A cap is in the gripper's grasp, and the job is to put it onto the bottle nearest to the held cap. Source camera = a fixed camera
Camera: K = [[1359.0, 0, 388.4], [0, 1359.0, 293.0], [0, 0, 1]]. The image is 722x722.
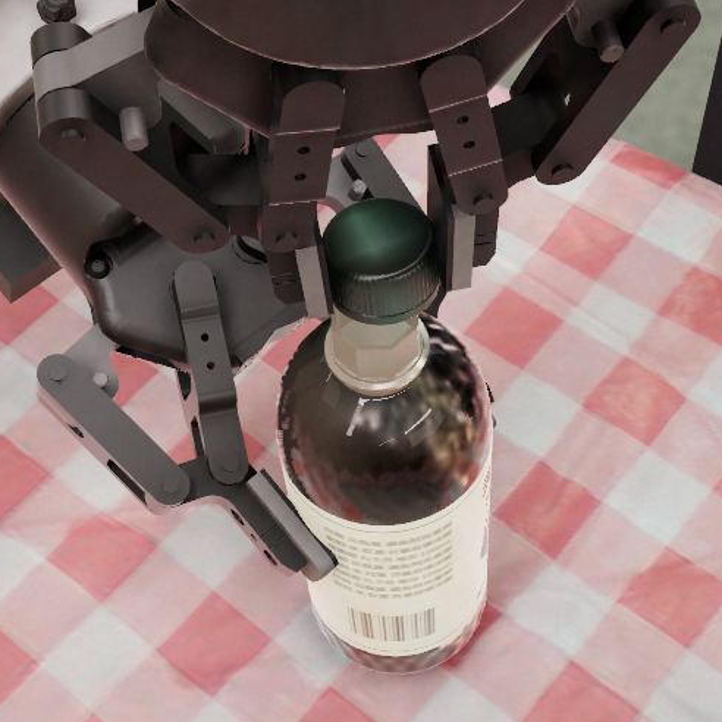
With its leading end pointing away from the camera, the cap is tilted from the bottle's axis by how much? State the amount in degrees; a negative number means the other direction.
-5
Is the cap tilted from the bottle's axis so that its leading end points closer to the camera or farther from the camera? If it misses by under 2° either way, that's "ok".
closer
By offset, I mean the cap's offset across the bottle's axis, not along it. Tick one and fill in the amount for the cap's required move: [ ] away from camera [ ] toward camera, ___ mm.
Toward camera, 4.5 mm
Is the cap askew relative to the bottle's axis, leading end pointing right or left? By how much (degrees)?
right, 2°
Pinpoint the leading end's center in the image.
[383, 281]
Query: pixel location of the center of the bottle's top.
[374, 313]
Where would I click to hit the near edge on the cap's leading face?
[386, 325]
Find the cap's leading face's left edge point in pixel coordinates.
[326, 286]
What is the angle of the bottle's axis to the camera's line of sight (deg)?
35°
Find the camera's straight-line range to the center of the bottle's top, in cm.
35.9 cm
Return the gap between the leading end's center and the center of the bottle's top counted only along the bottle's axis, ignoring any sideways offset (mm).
8.0 mm
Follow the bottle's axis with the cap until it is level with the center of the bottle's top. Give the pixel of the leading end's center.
[384, 299]
